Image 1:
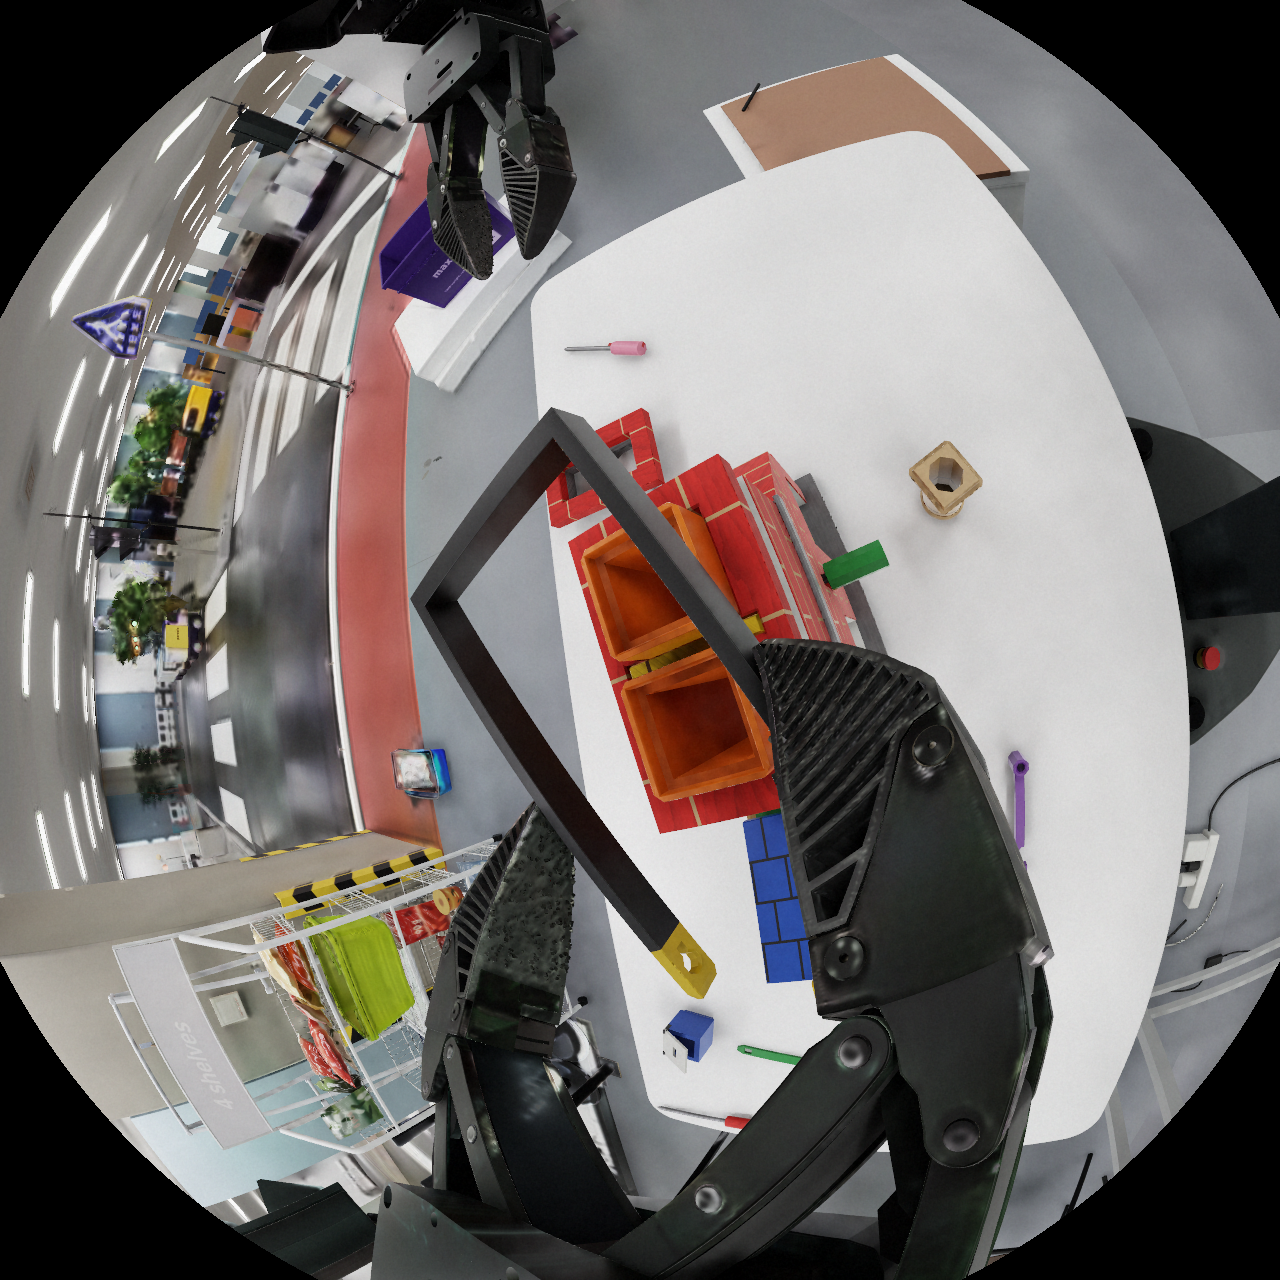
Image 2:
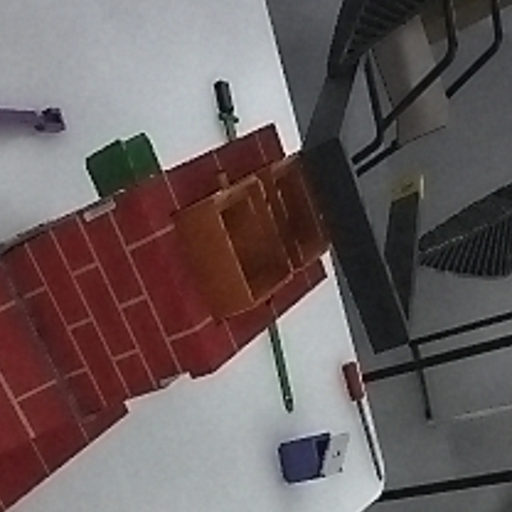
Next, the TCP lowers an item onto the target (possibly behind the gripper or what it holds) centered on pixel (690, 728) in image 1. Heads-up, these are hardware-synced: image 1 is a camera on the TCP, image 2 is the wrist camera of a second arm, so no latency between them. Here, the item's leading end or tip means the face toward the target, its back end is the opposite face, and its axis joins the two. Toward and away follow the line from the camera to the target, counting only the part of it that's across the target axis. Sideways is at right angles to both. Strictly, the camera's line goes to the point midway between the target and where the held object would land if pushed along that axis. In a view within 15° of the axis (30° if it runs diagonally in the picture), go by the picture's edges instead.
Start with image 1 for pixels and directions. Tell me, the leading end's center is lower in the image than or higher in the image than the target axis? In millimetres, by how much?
Higher, 0.5 mm
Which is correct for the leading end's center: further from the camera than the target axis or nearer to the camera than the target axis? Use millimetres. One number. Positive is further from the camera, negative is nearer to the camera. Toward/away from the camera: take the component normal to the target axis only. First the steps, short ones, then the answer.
Image 1: leading end at (656, 738), target at (690, 728)
Image 2: leading end at (357, 177), target at (306, 206)
Let g be the gap along the axis, d the offset away from image 1's camera, and s the offset downward in image 1
s ≈ -0.5 mm
In image 1 it looks 9.4 mm out along the axis: 0.46 g + 0.89 d = 9.4
In image 2 it looks 22.9 mm out along the axis: 0.9 g + 0.04 d + 0.43 s = 22.9
Solving: g = 25.8 mm, d = -2.8 mm
=> -2.8
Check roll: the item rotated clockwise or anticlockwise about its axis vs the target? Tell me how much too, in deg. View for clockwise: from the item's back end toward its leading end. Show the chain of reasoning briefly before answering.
Across its leading end, its midline runs from (501, 513) to (809, 946)
Matched to the target, that would run from (541, 474) to (756, 957)
So it's rolled about 13° anticlockwise
=> Anticlockwise, 13°
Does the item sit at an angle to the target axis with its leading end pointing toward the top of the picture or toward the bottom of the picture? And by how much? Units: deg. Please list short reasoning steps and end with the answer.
Leading end at (656, 738)
10 mm back along its center line: (638, 752)
If it were straight, that would be at (635, 745)
The difference has a component of 8.0 px toward the bottom of the picture
At about 4.06 px/mm, that's 8.0 / 4.06 = 2.0 mm
Its back end leans asin(2.0 / 10) = 12° that way, so its leading end points toward the top of the picture
=> Up, 12°
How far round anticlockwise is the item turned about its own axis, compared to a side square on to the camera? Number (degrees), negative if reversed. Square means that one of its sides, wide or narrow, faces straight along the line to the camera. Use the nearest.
-5
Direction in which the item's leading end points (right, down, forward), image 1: [0.46, -0.19, 0.87]
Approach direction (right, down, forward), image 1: [0.52, 0.00, 0.86]
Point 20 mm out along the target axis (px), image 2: (347, 188)
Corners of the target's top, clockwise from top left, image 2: (267, 166), (308, 144), (340, 242), (304, 270)
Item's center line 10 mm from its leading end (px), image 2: (381, 167)
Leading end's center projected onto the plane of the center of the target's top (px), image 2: (303, 201)
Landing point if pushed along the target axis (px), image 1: (697, 723)
